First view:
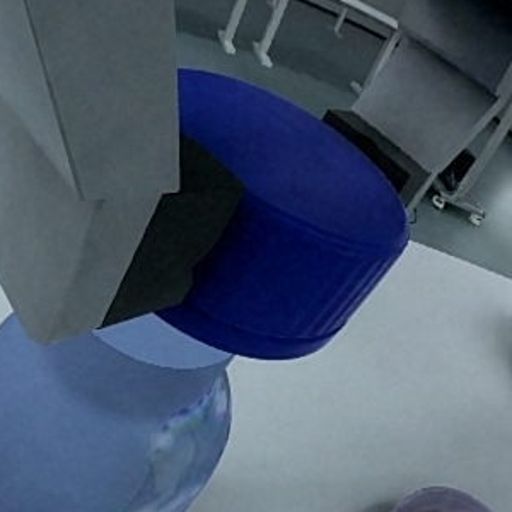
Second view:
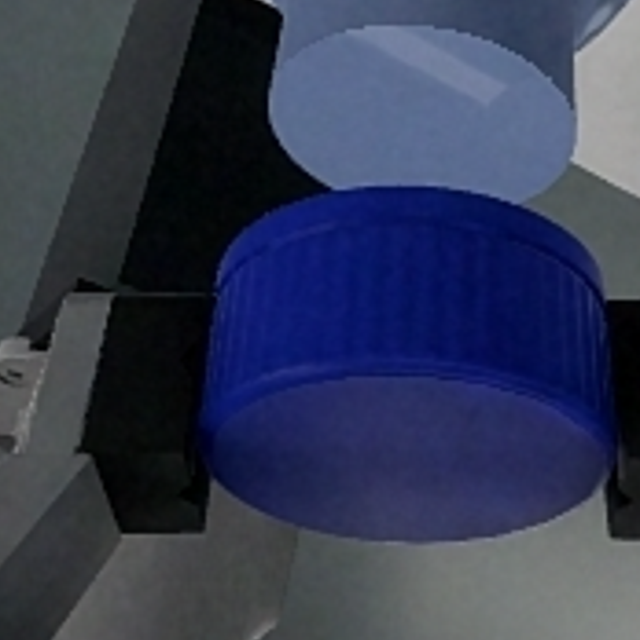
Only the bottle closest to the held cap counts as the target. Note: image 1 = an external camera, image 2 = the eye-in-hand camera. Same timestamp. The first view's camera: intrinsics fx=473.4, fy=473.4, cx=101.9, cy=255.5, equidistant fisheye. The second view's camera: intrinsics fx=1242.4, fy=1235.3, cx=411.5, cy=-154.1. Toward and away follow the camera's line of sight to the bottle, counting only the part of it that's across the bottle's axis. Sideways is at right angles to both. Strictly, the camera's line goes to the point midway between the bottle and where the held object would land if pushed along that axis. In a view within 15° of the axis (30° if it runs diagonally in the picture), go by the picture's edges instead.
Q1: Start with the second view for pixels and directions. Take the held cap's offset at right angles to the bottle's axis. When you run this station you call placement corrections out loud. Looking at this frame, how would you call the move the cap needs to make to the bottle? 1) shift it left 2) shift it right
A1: 1

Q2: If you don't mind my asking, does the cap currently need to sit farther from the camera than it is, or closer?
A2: closer

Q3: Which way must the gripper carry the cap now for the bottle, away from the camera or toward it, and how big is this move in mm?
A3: Toward the camera, 6.7 mm.

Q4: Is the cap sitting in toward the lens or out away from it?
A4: out

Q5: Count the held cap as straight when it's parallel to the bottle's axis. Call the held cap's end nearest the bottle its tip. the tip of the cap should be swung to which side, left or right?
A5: right
